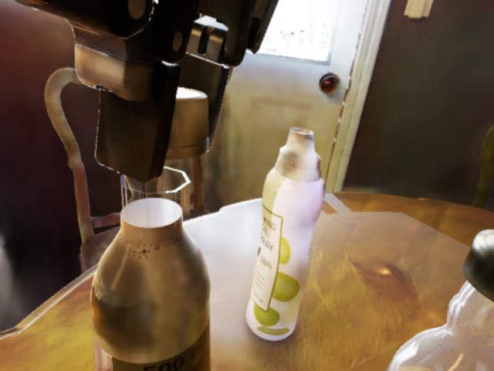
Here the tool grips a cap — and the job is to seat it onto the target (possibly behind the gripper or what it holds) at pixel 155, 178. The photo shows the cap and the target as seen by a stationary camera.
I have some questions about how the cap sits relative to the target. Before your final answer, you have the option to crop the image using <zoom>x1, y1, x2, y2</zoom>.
<zoom>90, 120, 250, 280</zoom>
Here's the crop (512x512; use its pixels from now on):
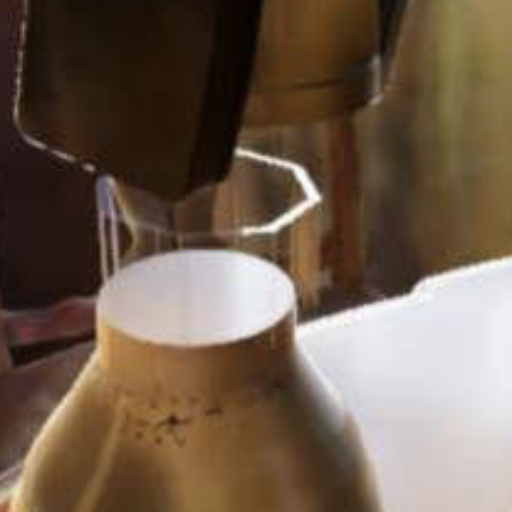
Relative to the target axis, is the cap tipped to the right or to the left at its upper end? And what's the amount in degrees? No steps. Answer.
Left, 1 degree
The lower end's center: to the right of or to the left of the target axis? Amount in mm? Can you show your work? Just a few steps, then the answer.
Lower end at [238, 81], target at [209, 188]
Gap along the axis ≈ 15.2 mm
Pushed straight on, it lands at [239, 196]
Its miss has a component of 29.5 px to the right
Scale that way ≈ 8.17 px/mm
Offset = 29.5 / 8.17 = 3.6 mm
Answer: Right, 3.6 mm
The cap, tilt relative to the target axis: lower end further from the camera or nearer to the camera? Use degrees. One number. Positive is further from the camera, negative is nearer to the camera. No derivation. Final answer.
-1
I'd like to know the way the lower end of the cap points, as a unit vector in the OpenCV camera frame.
[-0.09, 0.91, 0.40]
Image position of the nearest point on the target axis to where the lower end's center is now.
[207, 74]
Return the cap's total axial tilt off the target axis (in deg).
1 degree
